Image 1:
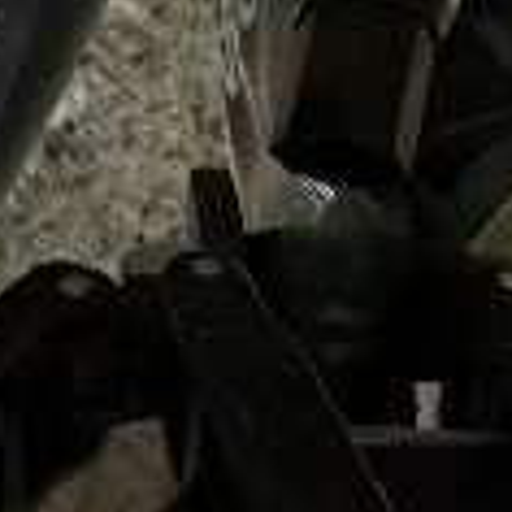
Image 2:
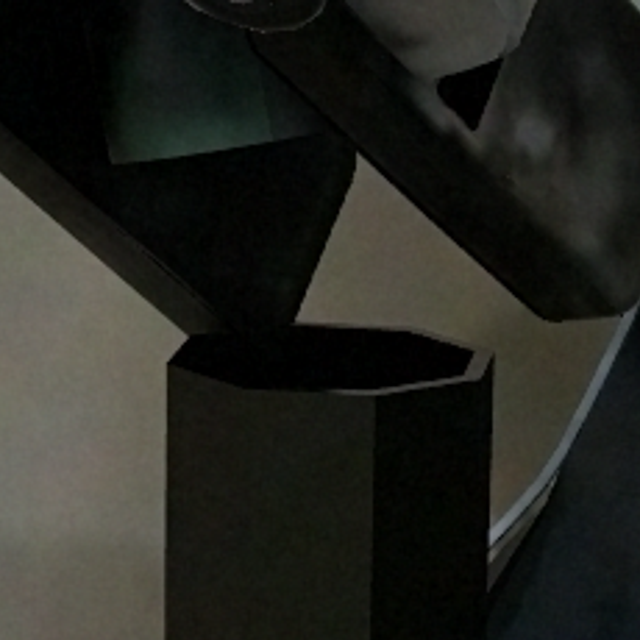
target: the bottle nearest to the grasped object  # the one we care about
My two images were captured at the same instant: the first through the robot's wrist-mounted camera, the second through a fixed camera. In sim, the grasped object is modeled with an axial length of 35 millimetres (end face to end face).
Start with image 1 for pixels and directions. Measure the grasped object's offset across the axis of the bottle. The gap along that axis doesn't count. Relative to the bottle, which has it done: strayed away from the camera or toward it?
toward

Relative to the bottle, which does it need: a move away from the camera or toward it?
away

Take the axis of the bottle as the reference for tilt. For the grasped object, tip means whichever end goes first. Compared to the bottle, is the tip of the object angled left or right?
Left.

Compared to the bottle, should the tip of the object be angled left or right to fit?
Right.

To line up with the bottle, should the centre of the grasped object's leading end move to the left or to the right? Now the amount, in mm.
right, 0.3 mm
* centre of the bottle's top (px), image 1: [336, 163]
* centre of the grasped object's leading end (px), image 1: [315, 251]
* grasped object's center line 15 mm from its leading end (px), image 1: [317, 337]
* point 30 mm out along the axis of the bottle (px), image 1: [301, 321]
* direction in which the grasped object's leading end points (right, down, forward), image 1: [0.05, -0.95, 0.32]
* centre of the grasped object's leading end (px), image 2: [315, 125]
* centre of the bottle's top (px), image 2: [332, 356]
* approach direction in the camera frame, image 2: [-0.01, 0.96, 0.27]
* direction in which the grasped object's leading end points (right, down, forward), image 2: [0.18, 0.97, 0.14]
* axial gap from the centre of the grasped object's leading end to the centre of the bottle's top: 18.1 mm
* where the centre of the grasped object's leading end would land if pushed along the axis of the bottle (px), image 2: [311, 365]
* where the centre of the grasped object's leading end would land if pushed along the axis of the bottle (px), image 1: [336, 156]
